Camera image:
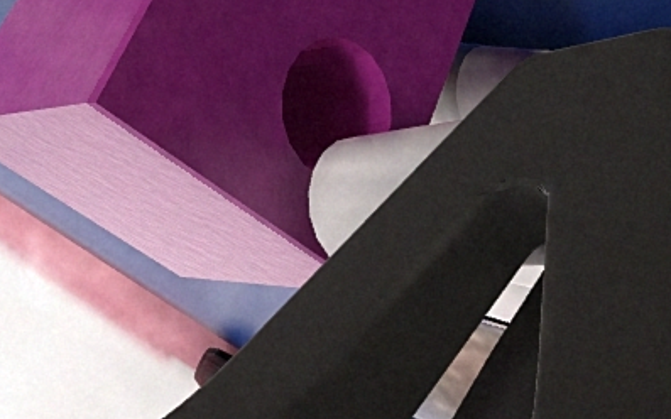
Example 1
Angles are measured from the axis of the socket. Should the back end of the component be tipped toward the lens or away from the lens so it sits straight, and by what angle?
Toward the lens, 3°
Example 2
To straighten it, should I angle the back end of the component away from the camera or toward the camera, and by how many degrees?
Toward the camera, 3 degrees
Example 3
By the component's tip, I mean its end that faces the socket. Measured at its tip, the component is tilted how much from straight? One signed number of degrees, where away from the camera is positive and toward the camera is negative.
-3°
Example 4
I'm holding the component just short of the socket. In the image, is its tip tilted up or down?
Down
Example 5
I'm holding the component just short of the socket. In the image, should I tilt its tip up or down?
Up
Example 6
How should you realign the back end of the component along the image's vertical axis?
Tilt it down
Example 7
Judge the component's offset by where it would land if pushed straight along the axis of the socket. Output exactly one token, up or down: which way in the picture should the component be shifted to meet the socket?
up
